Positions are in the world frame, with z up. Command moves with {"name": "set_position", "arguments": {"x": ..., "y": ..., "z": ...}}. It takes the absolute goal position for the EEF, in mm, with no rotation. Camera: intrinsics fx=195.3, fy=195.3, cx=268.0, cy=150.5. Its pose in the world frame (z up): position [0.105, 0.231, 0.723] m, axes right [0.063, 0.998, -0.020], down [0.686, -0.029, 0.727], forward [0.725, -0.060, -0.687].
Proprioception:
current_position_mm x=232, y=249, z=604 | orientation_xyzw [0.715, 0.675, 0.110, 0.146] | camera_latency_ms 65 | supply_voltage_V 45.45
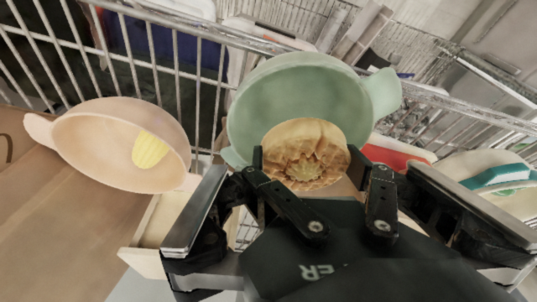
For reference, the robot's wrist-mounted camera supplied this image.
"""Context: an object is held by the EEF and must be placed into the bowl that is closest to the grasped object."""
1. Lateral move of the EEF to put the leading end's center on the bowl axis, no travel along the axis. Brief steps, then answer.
Now at x=232, y=249, z=604
Move by x=-15, y=-4, z=0
x: 232 - 15 = 217
y: 249 - 4 = 245
z: 604 + 0 = 604
Final answer: {"name": "set_position", "arguments": {"x": 217, "y": 245, "z": 604}}
